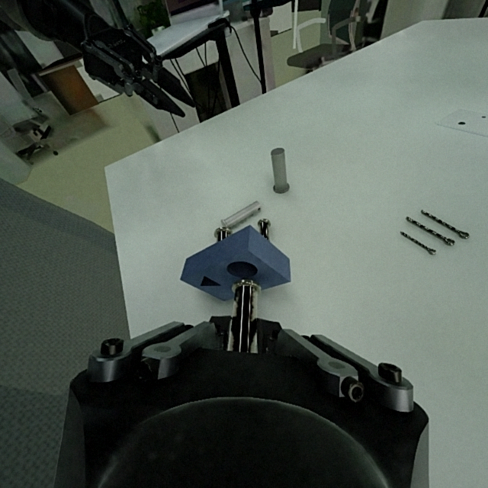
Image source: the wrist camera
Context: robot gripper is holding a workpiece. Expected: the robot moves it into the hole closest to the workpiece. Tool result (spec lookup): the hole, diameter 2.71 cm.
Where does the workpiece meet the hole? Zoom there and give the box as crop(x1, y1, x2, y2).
crop(160, 250, 330, 420)
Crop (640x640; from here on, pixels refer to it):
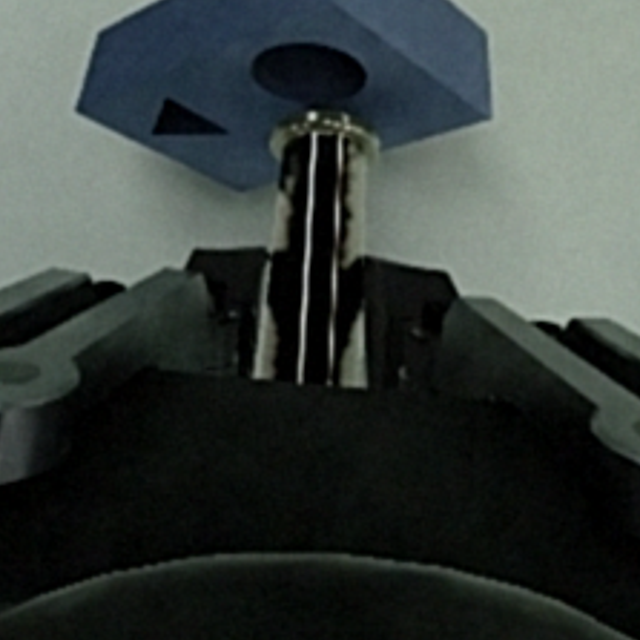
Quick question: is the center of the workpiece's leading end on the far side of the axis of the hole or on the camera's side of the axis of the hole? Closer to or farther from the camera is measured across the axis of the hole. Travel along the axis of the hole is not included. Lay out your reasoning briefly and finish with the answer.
Leading end at (325, 137), hole at (308, 74)
Gap along the axis ≈ 9.2 mm
Pushed straight in, it lands at (328, 103)
Its miss has a component of 26.6 px away from the camera
Scale that way ≈ 2.07 px/mm
Offset = 26.6 / 2.07 = 12.9 mm
Final answer: Far side
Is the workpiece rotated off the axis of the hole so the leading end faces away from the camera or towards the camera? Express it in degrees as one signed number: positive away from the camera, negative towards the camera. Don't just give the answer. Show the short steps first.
If it were straight, the workpiece would be seen about 64° from end-on
It's seen about 59° from end-on
Its back end leans 64 - 59 = 5° towards the camera, so its leading end points away from the camera
Final answer: 5
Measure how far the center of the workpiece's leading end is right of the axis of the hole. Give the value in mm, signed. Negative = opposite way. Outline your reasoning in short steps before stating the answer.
Leading end at (325, 137), hole at (308, 74)
Gap along the axis ≈ 9.2 mm
Pushed straight in, it lands at (328, 103)
Its miss has a component of 22.1 px right
Scale that way ≈ 4.18 px/mm
Offset = 22.1 / 4.18 = 5.3 mm
Final answer: 5.3
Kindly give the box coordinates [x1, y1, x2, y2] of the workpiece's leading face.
[271, 108, 379, 164]
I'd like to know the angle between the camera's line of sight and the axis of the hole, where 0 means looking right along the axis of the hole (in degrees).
60°
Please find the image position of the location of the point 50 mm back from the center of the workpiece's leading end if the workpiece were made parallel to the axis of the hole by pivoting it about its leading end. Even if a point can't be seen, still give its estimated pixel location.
(308, 366)
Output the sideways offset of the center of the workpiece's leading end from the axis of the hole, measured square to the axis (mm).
13.9 mm
